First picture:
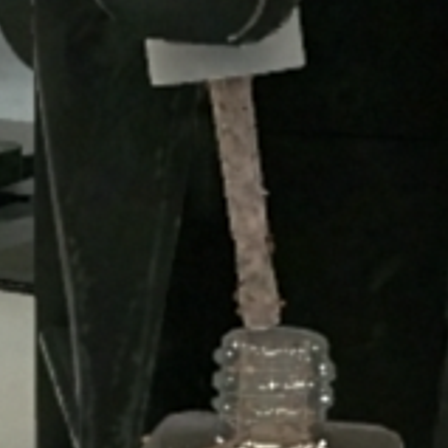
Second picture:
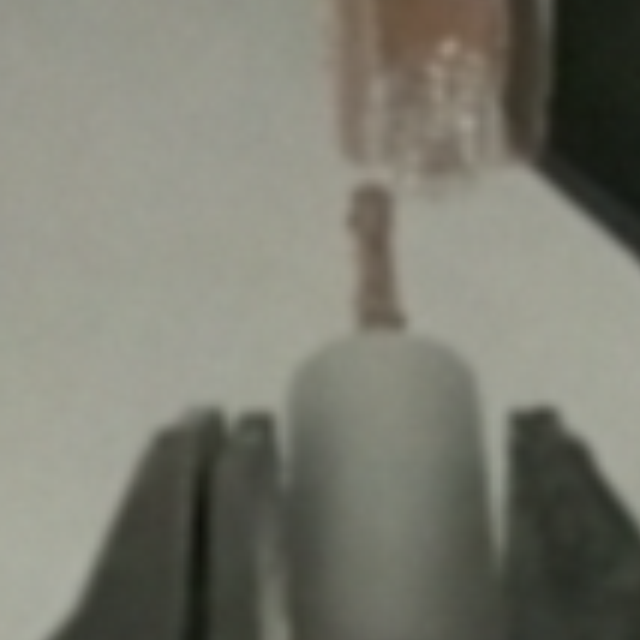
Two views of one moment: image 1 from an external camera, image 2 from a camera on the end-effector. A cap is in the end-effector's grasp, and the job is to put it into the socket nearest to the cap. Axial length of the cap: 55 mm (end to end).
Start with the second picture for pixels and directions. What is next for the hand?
Swing the cap's tail end 5° to the left and 10° further from the camera, pivoting on its leading end. Shift the cap 5 mm to the right. Then guide it straight in.
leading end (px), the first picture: (266, 329)
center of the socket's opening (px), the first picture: (275, 339)
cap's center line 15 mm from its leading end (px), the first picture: (245, 176)
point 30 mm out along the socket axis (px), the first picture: (281, 41)
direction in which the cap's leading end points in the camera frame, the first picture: [0.13, 0.99, 0.07]
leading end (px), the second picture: (369, 195)
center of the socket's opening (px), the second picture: (433, 173)
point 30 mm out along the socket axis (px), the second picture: (421, 469)
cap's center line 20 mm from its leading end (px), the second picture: (379, 358)
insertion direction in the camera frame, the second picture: [0.05, -0.79, 0.61]
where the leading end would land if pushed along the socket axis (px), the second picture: (371, 173)
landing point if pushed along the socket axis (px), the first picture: (265, 354)
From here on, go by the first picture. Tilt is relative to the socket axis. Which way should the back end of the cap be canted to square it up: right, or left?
It should be canted right.
